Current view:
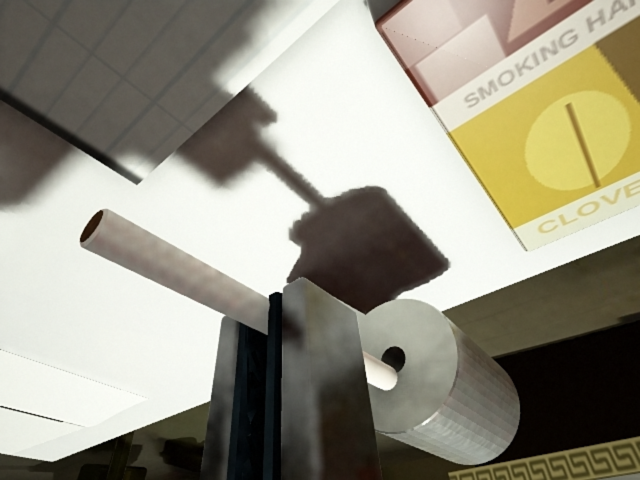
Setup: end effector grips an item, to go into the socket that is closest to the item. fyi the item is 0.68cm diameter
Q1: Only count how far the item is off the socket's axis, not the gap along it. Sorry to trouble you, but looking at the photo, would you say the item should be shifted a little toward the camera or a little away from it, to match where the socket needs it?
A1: away
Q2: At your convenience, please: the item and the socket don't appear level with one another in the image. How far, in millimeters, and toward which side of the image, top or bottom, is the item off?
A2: Toward the bottom, 6 mm
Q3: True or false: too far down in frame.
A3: True
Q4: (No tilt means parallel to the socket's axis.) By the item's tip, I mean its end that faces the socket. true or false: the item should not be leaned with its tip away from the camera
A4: true
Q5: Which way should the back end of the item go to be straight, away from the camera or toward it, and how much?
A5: Away from the camera, 2 degrees.
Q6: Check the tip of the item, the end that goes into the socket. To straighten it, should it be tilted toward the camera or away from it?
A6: Toward the camera
